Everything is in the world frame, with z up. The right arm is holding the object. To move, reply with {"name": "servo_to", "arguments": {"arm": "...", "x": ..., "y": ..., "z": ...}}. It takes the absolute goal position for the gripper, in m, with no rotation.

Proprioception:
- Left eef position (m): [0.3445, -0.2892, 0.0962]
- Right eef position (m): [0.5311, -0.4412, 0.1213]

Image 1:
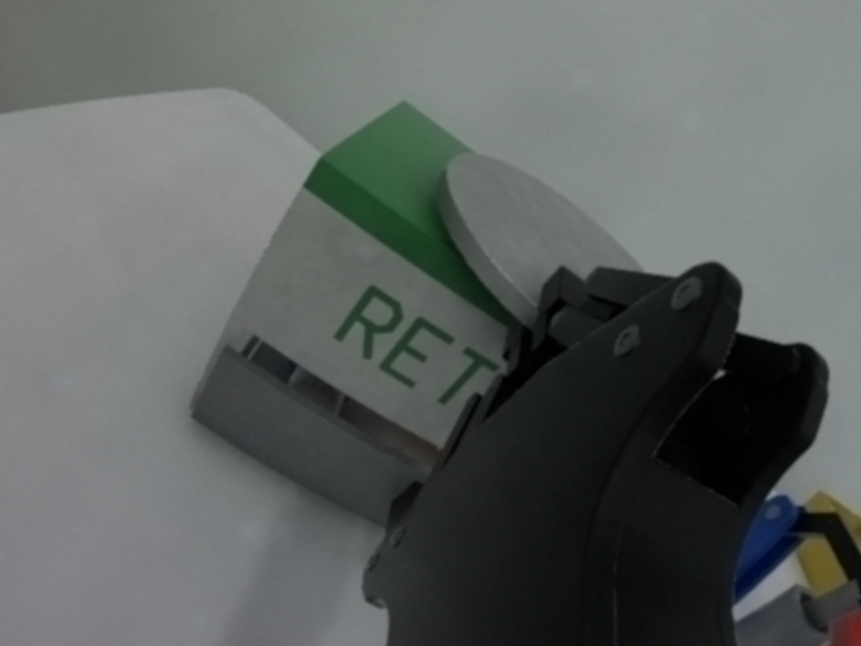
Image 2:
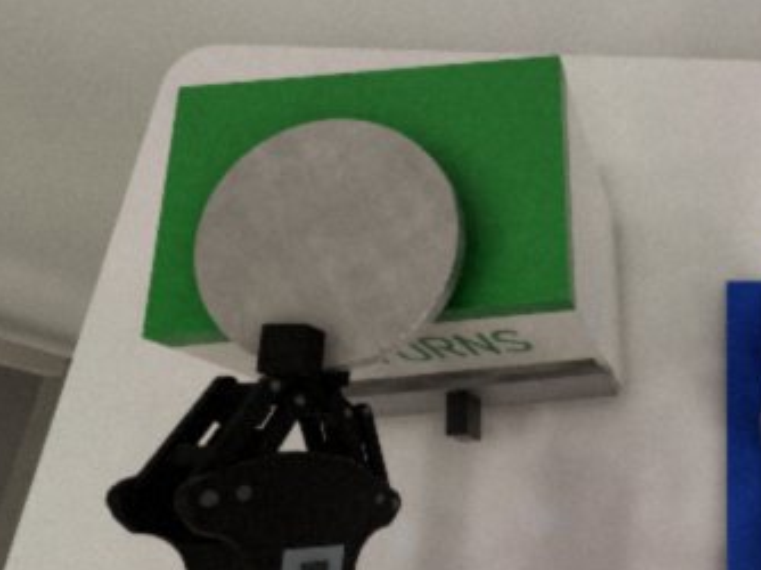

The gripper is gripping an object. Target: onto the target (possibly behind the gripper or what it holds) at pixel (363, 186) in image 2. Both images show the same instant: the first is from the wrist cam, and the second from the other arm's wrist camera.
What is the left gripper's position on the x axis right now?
0.3445 m
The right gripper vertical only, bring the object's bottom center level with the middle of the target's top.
{"name": "servo_to", "arguments": {"arm": "right", "x": 0.5311, "y": -0.4412, "z": 0.1145}}
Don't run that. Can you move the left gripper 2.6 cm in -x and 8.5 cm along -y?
{"name": "servo_to", "arguments": {"arm": "left", "x": 0.3185, "y": -0.3742, "z": 0.0962}}
